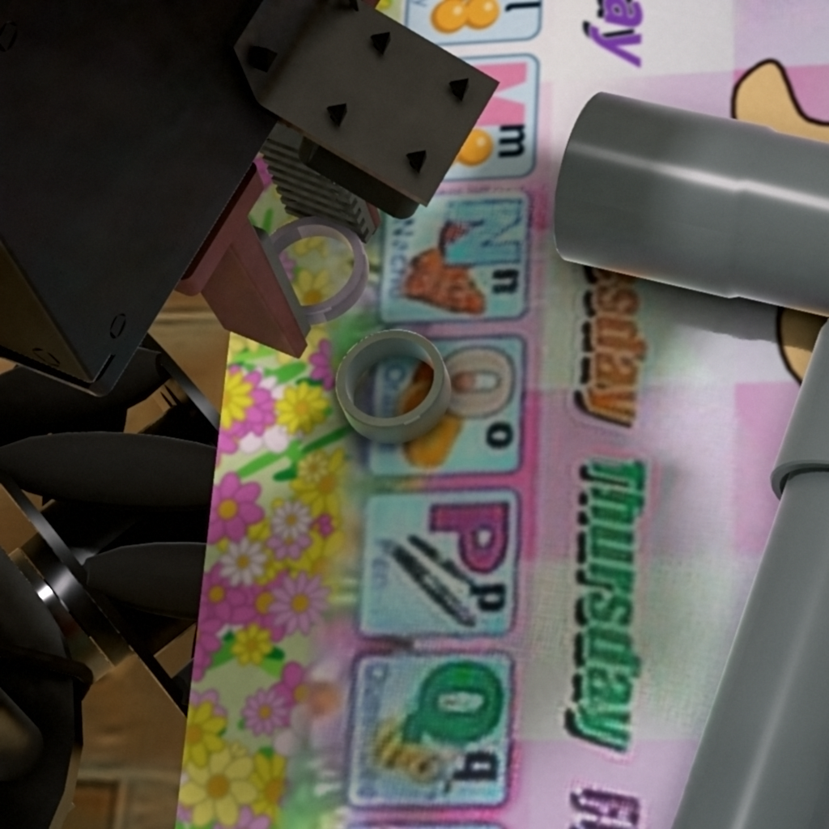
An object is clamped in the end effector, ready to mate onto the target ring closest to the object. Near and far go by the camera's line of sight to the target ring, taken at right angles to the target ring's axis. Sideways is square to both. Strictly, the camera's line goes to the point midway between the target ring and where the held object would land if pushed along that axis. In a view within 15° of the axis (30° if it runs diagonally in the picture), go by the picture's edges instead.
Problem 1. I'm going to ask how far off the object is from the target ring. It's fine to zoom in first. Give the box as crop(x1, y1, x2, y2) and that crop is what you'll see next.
crop(200, 150, 540, 490)
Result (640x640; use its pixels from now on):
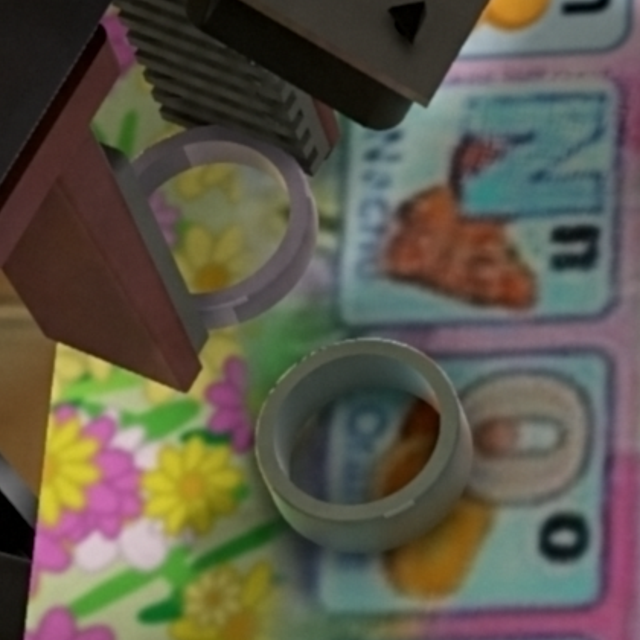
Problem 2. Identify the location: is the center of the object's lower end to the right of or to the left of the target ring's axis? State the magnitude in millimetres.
Left, 6.1 mm
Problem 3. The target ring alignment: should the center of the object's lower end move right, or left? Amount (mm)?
Right, 6.1 mm
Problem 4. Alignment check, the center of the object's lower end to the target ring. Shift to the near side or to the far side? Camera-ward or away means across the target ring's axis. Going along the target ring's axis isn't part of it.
Near side
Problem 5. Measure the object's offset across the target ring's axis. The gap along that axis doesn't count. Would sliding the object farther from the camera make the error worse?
Yes
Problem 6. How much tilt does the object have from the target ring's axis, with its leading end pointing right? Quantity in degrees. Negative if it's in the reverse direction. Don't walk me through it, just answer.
-1
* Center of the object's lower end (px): (213, 238)
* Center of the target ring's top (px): (357, 428)
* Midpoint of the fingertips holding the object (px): (191, 230)
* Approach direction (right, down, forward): [0.19, 0.45, 0.87]
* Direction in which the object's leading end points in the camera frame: [0.18, 0.45, 0.88]
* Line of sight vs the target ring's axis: 30°
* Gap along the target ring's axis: 31.4 mm
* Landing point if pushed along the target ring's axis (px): (274, 369)
